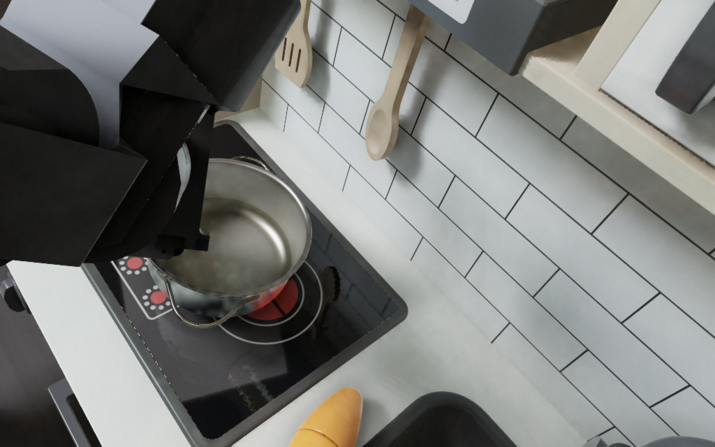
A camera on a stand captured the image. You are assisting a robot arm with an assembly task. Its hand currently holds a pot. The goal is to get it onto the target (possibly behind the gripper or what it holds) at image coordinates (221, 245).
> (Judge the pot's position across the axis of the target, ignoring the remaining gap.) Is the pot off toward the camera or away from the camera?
toward the camera
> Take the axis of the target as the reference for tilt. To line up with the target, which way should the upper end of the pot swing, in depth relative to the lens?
Away from the lens
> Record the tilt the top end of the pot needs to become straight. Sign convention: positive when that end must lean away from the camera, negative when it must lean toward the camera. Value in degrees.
3°
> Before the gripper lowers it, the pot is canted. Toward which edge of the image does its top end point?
Right
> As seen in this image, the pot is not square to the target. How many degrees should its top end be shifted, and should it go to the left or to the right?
5 degrees, to the left
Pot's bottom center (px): [221, 260]
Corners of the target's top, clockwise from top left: [41, 181], [228, 122], [401, 309], [208, 446]
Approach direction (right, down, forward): [-0.22, 0.64, 0.74]
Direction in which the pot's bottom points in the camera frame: [-0.31, 0.59, 0.75]
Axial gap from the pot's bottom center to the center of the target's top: 10 mm
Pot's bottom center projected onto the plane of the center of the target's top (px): [221, 267]
